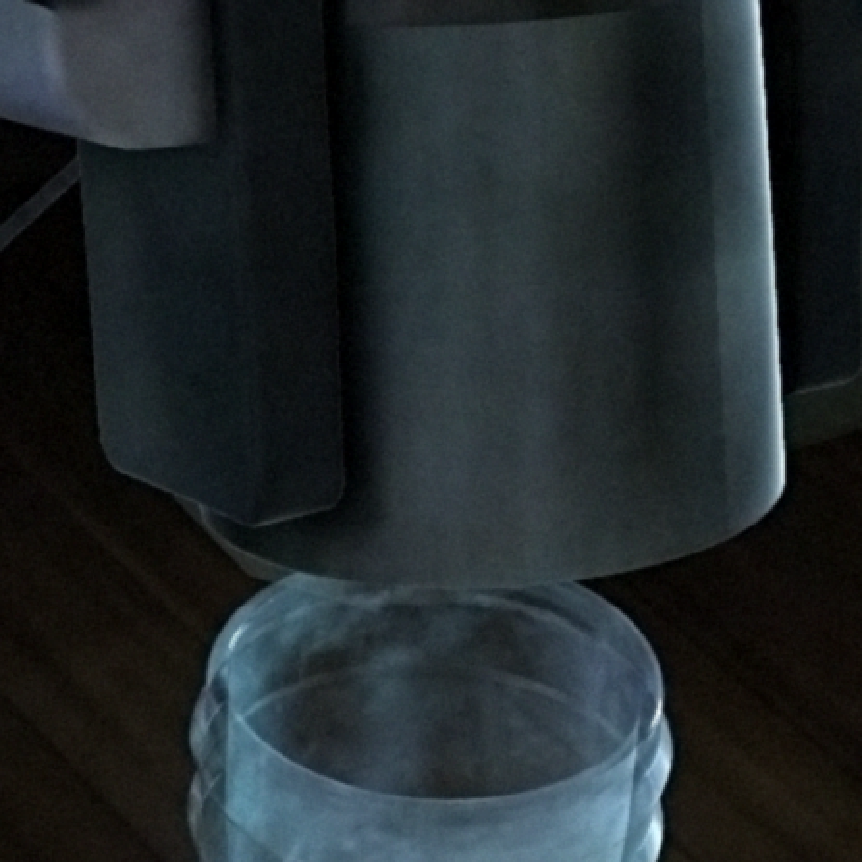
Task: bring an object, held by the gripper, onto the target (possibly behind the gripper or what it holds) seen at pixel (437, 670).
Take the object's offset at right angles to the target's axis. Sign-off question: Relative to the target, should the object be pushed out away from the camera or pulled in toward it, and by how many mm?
In toward the camera, 1 mm

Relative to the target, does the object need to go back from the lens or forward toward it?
Forward toward the lens, 1 mm.

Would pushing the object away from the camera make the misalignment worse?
Yes

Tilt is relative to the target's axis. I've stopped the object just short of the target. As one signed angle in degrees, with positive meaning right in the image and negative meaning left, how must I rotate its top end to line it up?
7°

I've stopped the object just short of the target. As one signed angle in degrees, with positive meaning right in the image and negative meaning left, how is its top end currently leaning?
-7°

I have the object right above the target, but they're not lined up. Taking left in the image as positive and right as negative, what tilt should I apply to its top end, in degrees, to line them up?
-7°

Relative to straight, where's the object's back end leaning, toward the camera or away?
It's leaning away from the camera.

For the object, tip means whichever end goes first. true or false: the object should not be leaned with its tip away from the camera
false

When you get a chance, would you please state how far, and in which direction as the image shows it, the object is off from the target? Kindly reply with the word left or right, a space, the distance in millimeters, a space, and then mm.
right 3 mm
